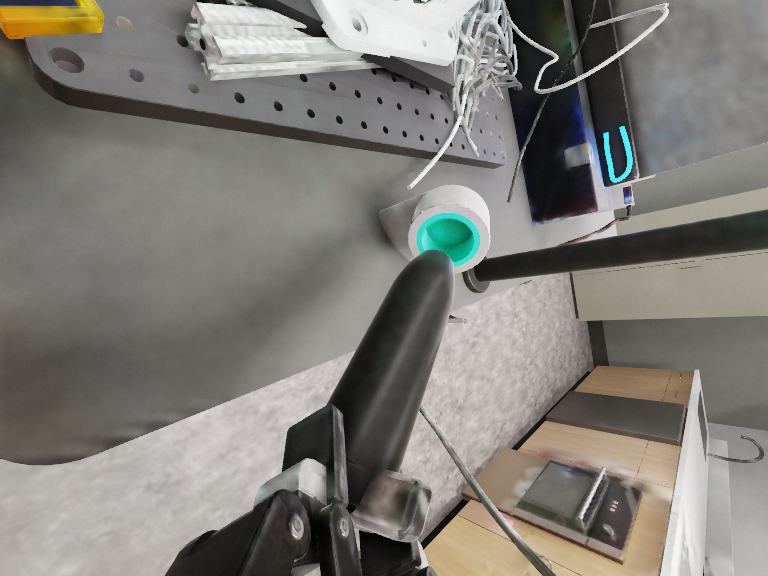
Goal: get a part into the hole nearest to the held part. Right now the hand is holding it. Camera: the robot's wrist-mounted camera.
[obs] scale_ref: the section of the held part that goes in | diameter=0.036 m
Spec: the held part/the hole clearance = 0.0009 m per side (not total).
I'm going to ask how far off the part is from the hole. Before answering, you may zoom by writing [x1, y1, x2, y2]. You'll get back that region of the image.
[240, 170, 530, 460]
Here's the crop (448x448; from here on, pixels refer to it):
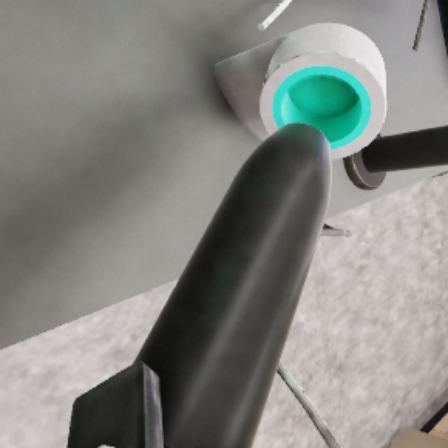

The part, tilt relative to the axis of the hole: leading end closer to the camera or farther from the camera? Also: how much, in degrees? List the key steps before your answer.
Leading end at [302, 144]
50 mm back along its center line: [267, 225]
If it were straight, that would be at [288, 222]
The difference has a component of 7.9 px farther from the camera
At about 1.93 px/mm, that's 7.9 / 1.93 = 4.1 mm
Its back end leans asin(4.1 / 50) = 5° that way, so its leading end points closer to the camera
So: 5 degrees closer
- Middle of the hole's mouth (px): [320, 110]
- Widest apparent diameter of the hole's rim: 81 px
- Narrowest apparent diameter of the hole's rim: 69 px
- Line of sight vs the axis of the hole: 31 degrees
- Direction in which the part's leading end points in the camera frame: [0.37, -0.66, 0.65]
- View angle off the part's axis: 41 degrees
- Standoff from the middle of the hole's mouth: 26.9 mm
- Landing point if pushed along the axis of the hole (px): [308, 111]
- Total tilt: 10 degrees
